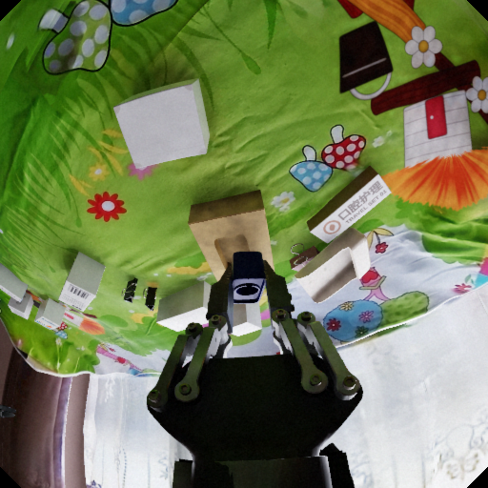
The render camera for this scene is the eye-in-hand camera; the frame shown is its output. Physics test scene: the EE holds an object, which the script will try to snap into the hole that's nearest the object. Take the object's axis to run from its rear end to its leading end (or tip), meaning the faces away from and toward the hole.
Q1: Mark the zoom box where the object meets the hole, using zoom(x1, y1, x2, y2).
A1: zoom(170, 210, 280, 320)
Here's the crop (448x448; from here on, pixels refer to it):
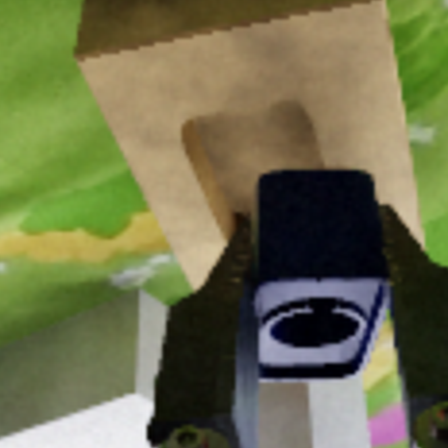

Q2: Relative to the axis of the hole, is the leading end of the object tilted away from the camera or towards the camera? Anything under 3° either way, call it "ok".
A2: towards

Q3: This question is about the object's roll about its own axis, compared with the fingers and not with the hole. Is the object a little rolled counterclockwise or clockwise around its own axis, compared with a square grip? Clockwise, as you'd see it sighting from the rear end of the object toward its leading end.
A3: clockwise

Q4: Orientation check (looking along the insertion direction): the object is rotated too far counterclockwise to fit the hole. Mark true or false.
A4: False

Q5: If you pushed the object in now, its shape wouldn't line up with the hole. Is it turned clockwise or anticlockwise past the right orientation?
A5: It's turned clockwise past it.

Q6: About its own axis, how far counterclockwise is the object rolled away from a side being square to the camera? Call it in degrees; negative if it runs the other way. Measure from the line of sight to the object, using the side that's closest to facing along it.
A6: -6.9

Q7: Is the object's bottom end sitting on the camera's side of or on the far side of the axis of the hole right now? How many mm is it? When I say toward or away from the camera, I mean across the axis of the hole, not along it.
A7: 0 mm
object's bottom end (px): (306, 227)
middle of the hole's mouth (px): (265, 187)
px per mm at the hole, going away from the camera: 3.0
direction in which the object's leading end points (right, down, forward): [-0.06, -0.80, 0.59]
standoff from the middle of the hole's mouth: 12 mm
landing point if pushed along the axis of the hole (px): (302, 183)
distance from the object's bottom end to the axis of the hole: 8 mm
